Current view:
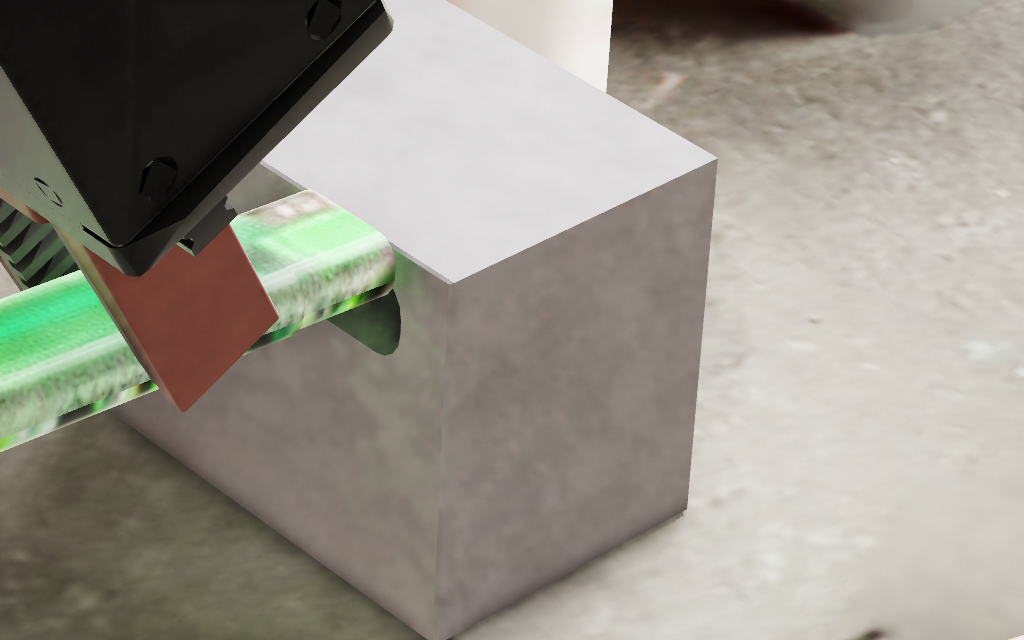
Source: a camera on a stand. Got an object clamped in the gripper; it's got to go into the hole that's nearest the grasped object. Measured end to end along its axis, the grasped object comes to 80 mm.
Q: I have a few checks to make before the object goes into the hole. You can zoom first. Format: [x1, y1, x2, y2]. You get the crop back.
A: [0, 0, 610, 610]
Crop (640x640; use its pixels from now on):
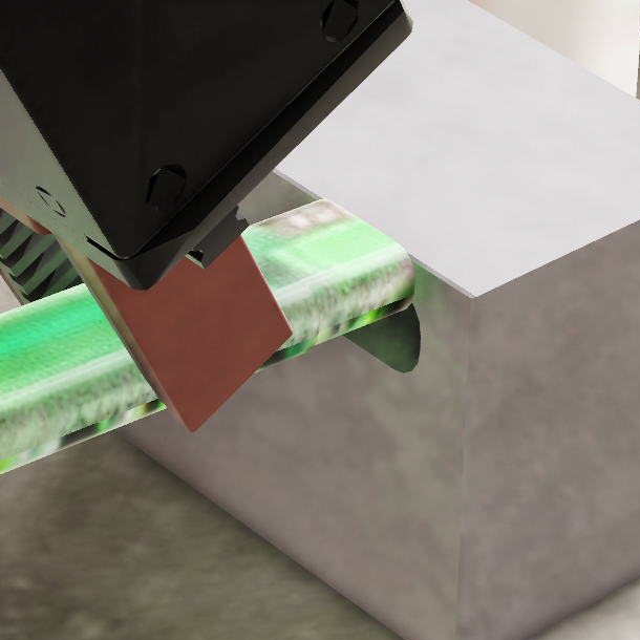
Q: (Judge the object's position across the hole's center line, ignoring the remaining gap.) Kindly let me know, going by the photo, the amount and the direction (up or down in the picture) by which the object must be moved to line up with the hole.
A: Down, 5.9 mm
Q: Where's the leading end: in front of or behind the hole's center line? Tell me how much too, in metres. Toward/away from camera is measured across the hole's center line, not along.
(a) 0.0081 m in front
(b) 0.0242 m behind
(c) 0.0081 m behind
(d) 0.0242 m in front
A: a
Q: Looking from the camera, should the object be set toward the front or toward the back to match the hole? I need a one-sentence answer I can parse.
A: It should be set toward the back.
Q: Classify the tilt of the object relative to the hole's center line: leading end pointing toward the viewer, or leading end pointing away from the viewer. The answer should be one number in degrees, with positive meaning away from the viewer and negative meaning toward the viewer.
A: 2
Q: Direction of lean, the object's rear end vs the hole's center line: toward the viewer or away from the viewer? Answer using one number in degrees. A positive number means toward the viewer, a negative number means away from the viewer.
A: 2
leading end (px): (362, 254)
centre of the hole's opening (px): (358, 303)
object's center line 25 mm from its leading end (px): (222, 307)
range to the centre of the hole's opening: 59.8 cm
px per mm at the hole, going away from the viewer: 4.0
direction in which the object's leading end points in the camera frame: [0.73, -0.30, 0.62]
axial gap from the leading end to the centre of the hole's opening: 0.0015 m
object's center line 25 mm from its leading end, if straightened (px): (222, 317)
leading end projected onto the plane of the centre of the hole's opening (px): (370, 250)
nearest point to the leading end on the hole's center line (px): (350, 306)
